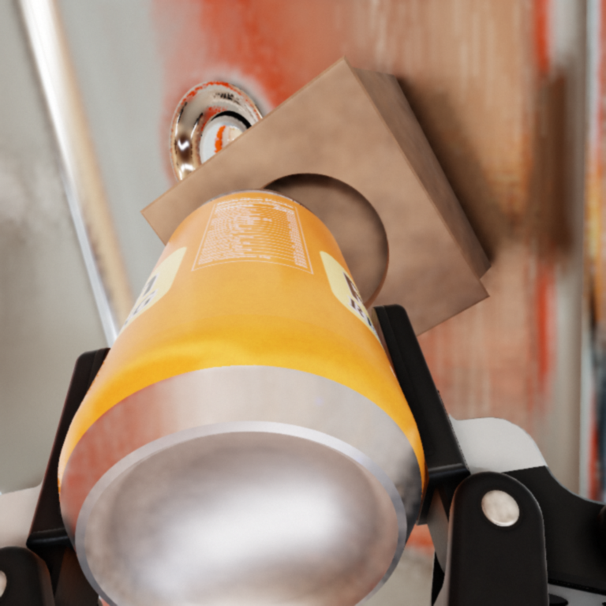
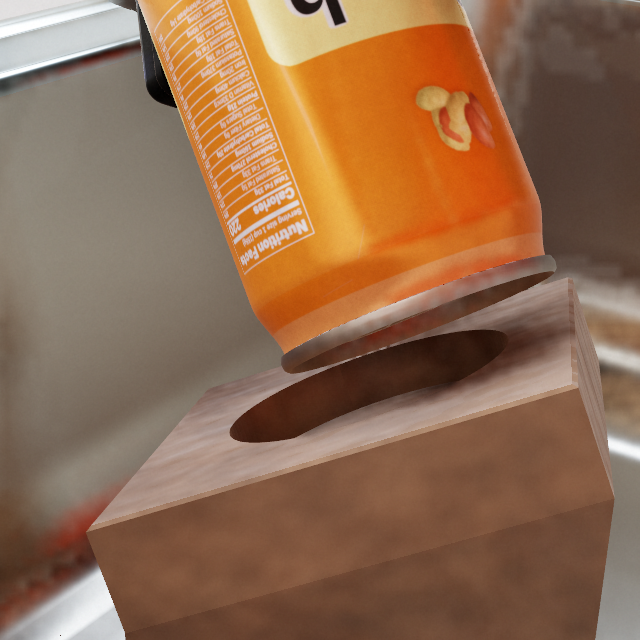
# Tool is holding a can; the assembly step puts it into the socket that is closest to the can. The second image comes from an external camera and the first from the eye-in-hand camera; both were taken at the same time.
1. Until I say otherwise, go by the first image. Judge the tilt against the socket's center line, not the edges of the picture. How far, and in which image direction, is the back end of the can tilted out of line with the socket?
11° to the right
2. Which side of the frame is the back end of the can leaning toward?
Right
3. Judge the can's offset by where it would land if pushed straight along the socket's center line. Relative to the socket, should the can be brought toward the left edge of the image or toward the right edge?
It should be brought toward the right edge.
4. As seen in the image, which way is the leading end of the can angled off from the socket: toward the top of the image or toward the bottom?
top
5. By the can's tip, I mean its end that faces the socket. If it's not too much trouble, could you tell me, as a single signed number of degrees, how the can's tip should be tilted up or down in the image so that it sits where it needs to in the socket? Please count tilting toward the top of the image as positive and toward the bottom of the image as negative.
-9°
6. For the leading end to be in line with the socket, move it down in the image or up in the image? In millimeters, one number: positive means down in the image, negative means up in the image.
-2.1
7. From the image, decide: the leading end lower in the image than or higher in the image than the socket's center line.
Lower
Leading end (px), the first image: (254, 267)
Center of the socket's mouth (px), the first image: (306, 257)
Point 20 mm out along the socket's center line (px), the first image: (299, 270)
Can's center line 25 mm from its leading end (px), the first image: (253, 300)
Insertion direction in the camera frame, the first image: [0.12, -0.29, 0.95]
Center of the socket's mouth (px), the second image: (367, 383)
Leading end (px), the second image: (421, 323)
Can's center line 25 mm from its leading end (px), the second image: (372, 197)
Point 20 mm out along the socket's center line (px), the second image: (333, 285)
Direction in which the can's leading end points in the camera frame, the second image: [0.35, 0.93, -0.10]
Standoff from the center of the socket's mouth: 9.4 mm
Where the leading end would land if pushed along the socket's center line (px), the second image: (437, 371)
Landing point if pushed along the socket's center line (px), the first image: (260, 262)
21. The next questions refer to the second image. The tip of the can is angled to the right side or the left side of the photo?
It is angled to the right side.
